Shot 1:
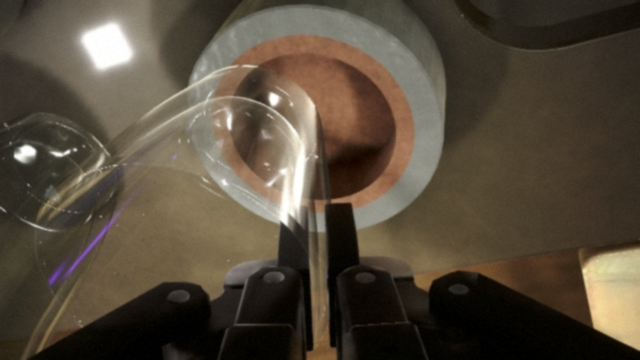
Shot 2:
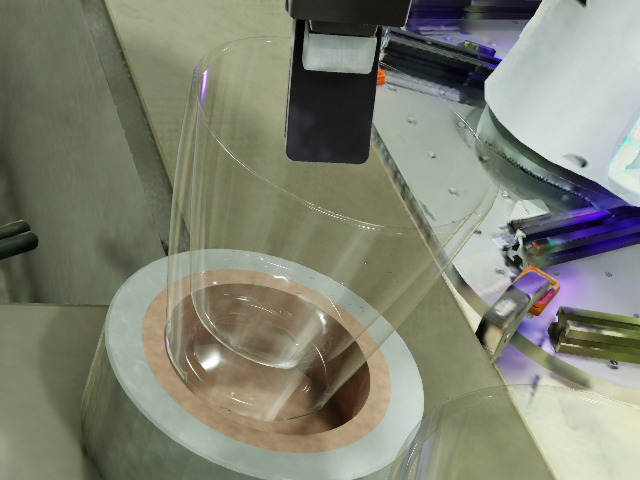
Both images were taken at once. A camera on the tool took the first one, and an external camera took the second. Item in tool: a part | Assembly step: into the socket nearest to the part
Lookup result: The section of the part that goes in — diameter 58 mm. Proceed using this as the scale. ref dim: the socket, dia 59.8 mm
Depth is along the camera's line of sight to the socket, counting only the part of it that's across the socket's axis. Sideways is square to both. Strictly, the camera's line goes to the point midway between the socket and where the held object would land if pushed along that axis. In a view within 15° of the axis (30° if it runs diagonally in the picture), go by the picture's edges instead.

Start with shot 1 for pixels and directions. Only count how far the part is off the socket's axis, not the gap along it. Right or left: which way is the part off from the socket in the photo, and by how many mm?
Left, 19 mm
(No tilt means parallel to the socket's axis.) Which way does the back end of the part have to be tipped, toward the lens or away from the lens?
Toward the lens
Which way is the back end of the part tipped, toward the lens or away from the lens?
Away from the lens
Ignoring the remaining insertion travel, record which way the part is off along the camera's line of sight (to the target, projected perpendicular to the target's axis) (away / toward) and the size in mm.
Toward, 1 mm
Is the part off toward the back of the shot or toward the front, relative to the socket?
Toward the front
